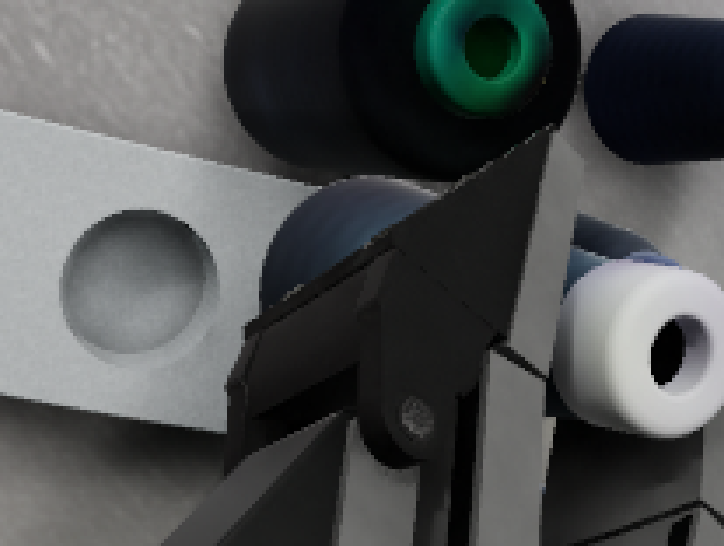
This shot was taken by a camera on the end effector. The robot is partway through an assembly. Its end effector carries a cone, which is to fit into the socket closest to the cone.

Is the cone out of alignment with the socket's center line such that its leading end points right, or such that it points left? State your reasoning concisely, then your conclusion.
Leading end at (365, 291)
50 mm back along its center line: (501, 320)
If it were straight, that would be at (486, 347)
The difference has a component of 15.7 px right
At about 6.22 px/mm, that's 15.7 / 6.22 = 2.5 mm
Its rear end leans asin(2.5 / 50) = 3° that way, so its leading end points left
Answer: left

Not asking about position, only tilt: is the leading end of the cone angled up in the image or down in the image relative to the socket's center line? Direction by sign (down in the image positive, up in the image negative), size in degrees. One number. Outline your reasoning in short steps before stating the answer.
Leading end at (365, 291)
50 mm back along its center line: (501, 320)
If it were straight, that would be at (486, 347)
The difference has a component of 25.0 px up in the image
At about 6.74 px/mm, that's 25.0 / 6.74 = 3.7 mm
Its rear end leans asin(3.7 / 50) = 4° that way, so its leading end points down in the image
Answer: 4

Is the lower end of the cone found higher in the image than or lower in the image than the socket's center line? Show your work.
Leading end at (365, 291), socket at (140, 290)
Gap along the axis ≈ 102.6 mm
Pushed straight in, it lands at (235, 229)
Its miss has a component of 56.8 px up in the image
Scale that way ≈ 3.66 px/mm
Offset = 56.8 / 3.66 = 15.5 mm
Answer: higher

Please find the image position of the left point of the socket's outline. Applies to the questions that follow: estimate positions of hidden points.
(60, 294)

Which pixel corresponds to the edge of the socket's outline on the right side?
(219, 286)

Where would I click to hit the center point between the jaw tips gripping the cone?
(574, 268)

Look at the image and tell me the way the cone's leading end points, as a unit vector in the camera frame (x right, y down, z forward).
[-0.48, 0.04, 0.87]

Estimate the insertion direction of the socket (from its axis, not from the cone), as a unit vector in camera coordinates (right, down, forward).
[-0.44, -0.03, 0.90]

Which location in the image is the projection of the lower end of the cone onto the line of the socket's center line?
(227, 385)
